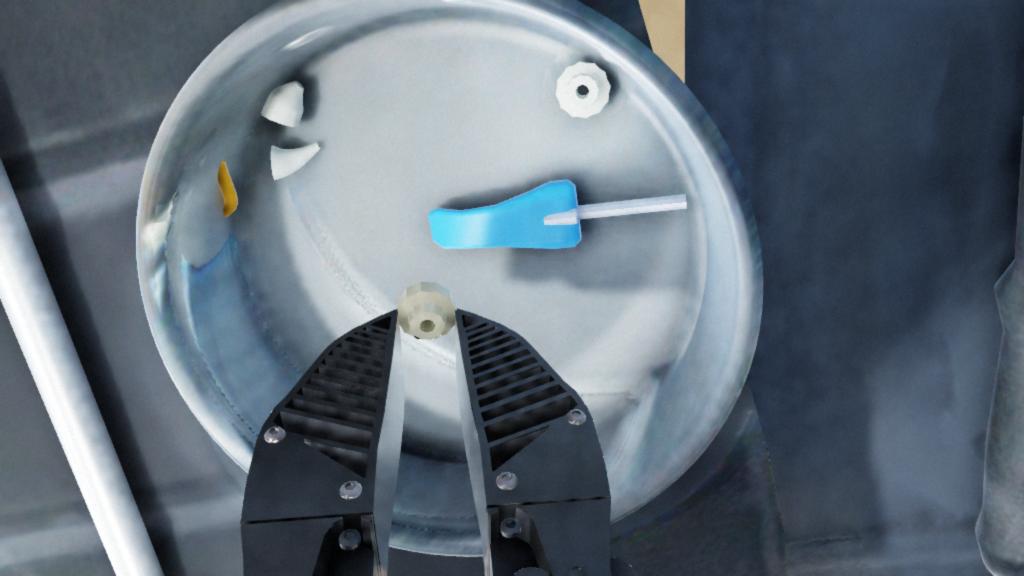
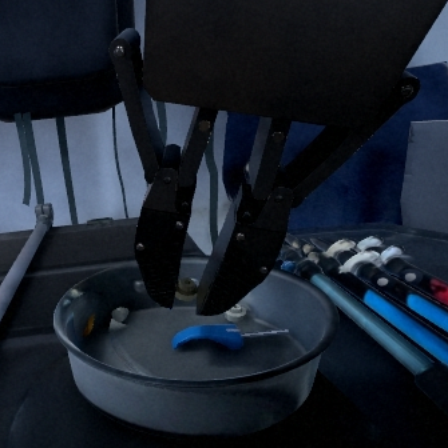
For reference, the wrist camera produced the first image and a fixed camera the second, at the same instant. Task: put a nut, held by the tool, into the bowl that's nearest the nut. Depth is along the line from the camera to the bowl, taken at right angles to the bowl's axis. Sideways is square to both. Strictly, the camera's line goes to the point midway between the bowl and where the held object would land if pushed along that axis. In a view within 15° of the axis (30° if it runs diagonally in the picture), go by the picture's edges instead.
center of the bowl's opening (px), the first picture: [435, 300]
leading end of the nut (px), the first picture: [426, 304]
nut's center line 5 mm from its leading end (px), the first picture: [427, 316]
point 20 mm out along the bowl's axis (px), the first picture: [416, 331]
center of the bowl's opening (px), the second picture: [185, 301]
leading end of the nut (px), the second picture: [184, 293]
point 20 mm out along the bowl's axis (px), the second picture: [185, 271]
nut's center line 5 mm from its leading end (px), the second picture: [186, 287]
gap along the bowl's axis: 5.1 mm
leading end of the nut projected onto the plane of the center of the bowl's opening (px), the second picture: [184, 301]
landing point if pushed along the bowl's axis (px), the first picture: [431, 296]
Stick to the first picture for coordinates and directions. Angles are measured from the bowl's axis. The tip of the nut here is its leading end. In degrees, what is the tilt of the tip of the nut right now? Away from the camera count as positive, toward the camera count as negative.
-6°
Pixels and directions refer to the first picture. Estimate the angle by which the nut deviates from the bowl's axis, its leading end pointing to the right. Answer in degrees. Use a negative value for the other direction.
-18
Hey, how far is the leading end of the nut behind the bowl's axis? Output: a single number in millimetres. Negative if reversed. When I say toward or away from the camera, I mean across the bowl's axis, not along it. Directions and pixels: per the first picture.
-0.4
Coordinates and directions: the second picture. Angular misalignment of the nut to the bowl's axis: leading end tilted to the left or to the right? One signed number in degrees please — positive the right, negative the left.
-12
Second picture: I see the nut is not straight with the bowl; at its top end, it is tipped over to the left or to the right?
It is tipped to the right.
